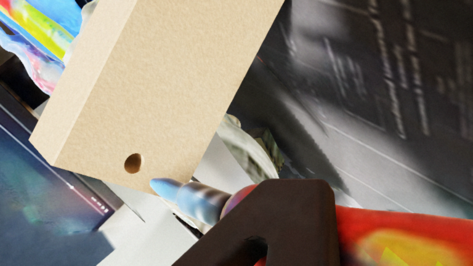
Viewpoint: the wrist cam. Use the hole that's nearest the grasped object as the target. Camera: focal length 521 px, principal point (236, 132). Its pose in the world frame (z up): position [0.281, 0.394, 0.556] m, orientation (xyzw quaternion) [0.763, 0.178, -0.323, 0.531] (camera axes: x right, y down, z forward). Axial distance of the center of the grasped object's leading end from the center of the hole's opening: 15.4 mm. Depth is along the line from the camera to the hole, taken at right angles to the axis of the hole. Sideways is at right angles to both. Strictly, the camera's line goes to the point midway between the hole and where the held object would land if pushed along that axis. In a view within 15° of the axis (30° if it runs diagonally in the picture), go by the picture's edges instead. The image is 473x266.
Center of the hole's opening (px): (134, 163)
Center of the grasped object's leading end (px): (151, 181)
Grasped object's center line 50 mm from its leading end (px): (302, 242)
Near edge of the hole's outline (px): (127, 157)
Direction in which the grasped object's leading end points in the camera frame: [-0.70, -0.17, 0.70]
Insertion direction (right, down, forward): [-0.60, -0.36, 0.71]
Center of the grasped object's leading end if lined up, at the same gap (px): (161, 186)
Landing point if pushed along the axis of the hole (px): (125, 158)
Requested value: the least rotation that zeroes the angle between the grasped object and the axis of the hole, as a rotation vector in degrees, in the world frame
[5, -10, -4]
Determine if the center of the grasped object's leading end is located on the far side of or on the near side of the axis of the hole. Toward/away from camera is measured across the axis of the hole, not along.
Near side
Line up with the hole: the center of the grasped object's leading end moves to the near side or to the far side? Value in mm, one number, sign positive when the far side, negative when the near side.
3.5
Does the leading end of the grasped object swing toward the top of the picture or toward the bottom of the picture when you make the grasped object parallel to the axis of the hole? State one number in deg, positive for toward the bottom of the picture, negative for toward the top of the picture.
-12
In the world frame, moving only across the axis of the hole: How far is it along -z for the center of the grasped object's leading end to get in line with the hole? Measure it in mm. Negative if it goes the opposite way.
0.9
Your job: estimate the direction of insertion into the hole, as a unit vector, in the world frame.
[-0.88, -0.48, 0.00]
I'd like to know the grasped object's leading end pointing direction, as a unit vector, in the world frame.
[-0.82, -0.53, 0.20]
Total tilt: 12 deg
